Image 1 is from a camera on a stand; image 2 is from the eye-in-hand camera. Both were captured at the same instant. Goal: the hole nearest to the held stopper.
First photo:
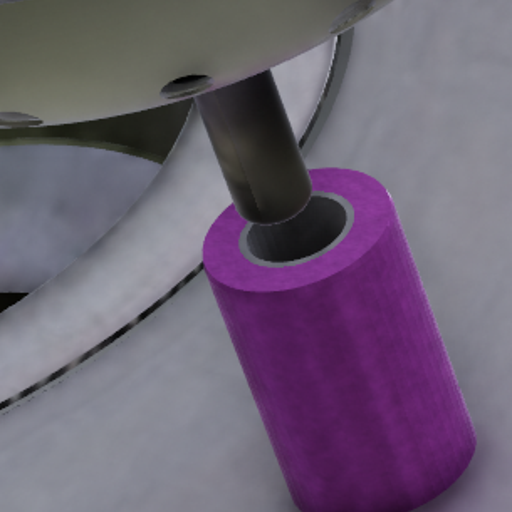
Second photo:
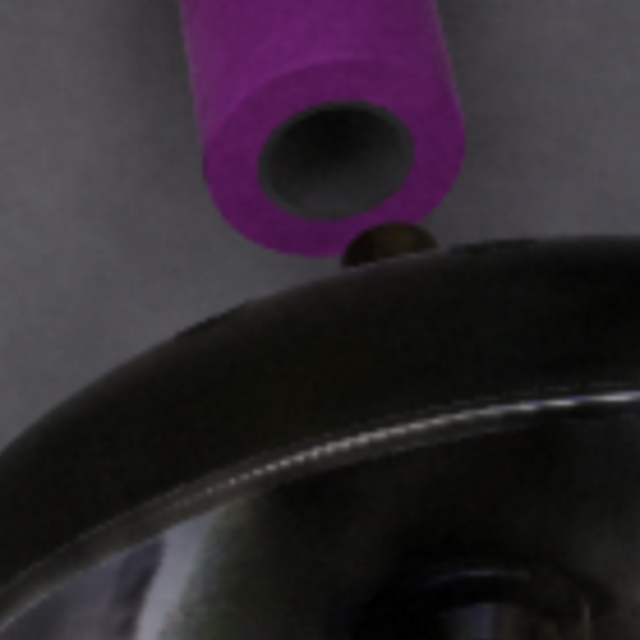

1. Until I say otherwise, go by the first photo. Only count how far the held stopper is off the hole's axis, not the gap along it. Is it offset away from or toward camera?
Toward
